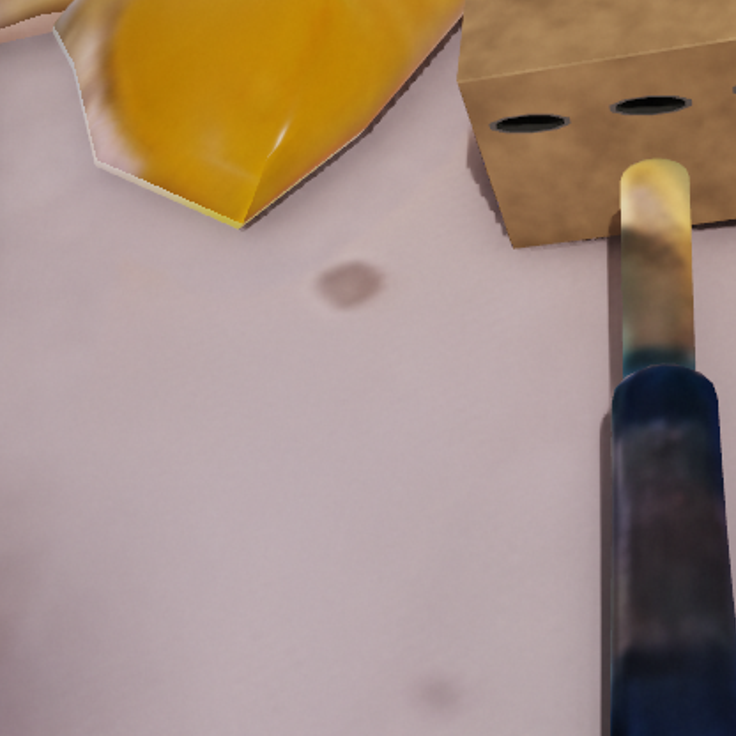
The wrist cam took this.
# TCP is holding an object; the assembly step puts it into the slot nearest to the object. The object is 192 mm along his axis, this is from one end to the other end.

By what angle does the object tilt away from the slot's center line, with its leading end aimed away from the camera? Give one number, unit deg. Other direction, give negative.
-8.7

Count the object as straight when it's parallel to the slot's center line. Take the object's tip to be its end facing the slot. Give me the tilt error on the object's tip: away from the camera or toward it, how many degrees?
Toward the camera, 8.7°

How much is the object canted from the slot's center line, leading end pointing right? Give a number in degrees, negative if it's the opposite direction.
0.8

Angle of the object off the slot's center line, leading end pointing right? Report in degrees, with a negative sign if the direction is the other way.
0.8
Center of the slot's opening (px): (650, 105)
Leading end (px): (654, 159)
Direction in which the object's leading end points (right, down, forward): [0.00, -0.87, 0.49]
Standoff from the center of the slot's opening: 14.9 mm
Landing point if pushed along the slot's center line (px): (651, 109)
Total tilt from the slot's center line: 8.7°
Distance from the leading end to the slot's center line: 0.9 mm
